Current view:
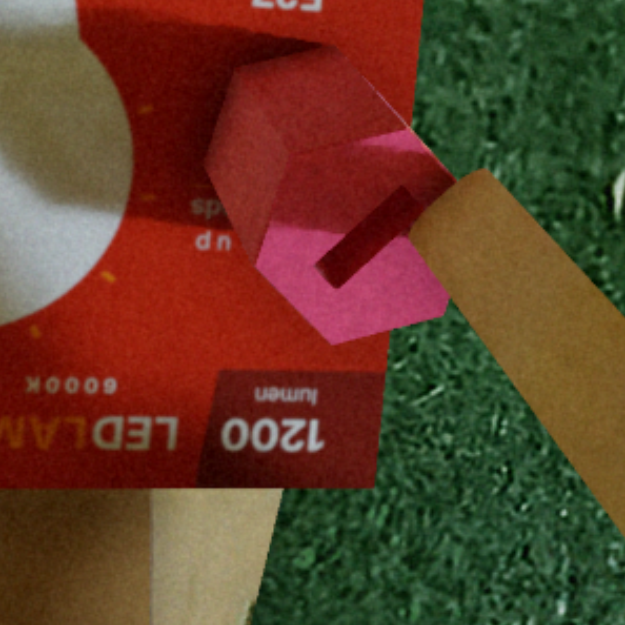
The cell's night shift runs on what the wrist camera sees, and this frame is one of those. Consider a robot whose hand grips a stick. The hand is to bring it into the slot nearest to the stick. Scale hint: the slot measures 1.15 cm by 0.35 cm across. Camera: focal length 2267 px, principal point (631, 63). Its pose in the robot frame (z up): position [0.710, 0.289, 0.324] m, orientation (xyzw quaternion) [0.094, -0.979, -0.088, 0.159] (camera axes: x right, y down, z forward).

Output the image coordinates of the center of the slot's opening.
(369, 237)
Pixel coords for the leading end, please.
(447, 202)
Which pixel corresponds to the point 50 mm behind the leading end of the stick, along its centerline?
(598, 386)
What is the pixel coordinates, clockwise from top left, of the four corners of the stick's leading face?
(407, 225), (475, 165), (487, 179), (420, 239)
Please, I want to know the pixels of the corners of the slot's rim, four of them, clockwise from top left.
(312, 266), (401, 184), (425, 209), (336, 291)
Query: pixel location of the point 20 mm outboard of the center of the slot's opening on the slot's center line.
(411, 300)
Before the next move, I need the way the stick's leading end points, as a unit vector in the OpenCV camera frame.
[-0.30, -0.22, 0.93]
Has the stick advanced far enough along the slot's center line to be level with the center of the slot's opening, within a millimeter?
Yes
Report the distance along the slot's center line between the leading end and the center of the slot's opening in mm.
0.7 mm
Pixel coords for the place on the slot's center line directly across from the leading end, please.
(370, 239)
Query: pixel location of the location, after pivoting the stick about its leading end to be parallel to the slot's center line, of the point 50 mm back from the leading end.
(592, 374)
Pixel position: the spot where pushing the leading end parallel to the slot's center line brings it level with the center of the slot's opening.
(446, 200)
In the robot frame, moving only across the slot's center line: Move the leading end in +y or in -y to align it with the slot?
+y
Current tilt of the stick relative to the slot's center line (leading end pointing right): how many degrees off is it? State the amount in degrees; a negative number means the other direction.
-0.6
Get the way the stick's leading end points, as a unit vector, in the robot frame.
[0.01, -0.02, -1.00]
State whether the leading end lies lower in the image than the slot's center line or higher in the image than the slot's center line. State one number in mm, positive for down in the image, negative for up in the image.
-3.0
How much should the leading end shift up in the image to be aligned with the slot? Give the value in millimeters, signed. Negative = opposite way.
-3.0
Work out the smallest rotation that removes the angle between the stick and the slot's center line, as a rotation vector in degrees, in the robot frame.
[1, 1, 0]
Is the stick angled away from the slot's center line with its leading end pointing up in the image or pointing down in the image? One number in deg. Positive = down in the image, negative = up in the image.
-1.2
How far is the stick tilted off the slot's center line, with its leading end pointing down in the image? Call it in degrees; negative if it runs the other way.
-1.2
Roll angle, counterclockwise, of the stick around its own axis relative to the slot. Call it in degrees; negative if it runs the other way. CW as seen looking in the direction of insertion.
-0.9
